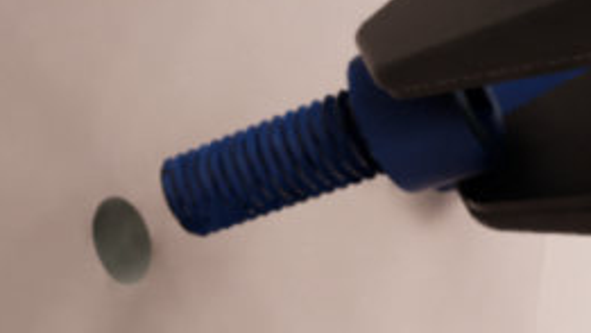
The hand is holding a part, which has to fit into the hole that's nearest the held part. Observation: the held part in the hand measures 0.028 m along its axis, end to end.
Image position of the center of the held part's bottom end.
(182, 198)
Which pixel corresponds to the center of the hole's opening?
(123, 240)
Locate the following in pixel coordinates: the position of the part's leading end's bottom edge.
(198, 239)
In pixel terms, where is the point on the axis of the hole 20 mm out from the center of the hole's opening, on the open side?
(294, 199)
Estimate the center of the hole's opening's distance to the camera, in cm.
13.3 cm
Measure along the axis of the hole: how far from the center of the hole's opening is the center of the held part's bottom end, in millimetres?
8.8 mm
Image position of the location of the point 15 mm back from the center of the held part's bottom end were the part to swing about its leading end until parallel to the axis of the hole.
(320, 162)
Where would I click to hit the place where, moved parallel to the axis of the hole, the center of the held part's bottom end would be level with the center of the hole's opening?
(113, 216)
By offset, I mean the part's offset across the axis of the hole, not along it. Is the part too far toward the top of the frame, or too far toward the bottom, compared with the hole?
Too far toward the top
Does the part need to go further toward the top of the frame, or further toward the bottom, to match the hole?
Further toward the bottom
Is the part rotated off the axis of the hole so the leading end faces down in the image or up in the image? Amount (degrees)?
5 degrees down
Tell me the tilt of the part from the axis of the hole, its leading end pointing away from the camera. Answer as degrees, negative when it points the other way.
-9
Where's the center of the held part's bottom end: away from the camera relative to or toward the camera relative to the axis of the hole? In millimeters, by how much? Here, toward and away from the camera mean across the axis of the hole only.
0.6 mm toward
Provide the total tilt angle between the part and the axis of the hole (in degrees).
11
